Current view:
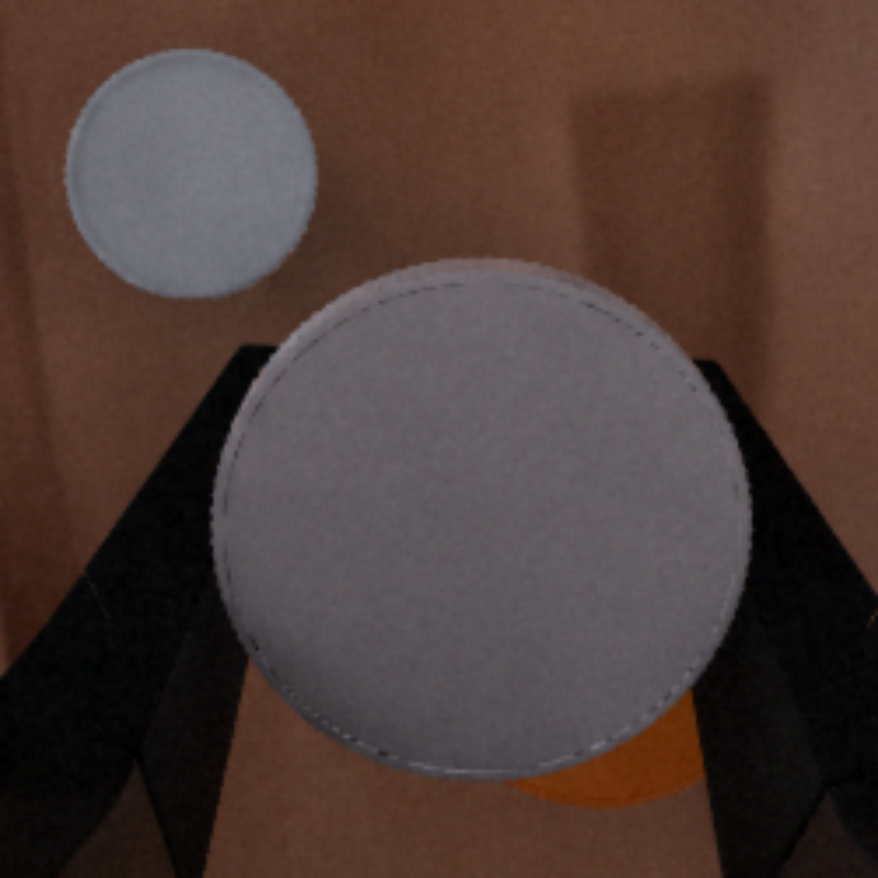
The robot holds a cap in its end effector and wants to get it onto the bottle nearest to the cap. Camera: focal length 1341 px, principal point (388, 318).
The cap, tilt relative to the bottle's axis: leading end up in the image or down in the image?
up
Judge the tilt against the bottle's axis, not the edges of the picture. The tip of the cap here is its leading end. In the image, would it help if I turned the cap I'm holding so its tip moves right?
No
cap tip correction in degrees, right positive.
-6
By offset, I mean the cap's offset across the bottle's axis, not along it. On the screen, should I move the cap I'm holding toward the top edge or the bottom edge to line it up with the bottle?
bottom
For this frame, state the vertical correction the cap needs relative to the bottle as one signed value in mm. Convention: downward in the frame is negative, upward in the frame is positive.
-13.9 mm
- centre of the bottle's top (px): (607, 612)
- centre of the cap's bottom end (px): (477, 512)
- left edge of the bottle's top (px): (409, 616)
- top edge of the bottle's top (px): (608, 413)
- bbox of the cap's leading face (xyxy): [219, 256, 738, 749]
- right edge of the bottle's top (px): (802, 608)
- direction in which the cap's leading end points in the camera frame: [0.03, -0.19, 0.98]
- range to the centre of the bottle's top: 14.5 cm
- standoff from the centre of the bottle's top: 19.6 mm
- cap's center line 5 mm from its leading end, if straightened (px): (485, 521)
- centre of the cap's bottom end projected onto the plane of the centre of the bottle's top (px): (450, 481)
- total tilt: 12°
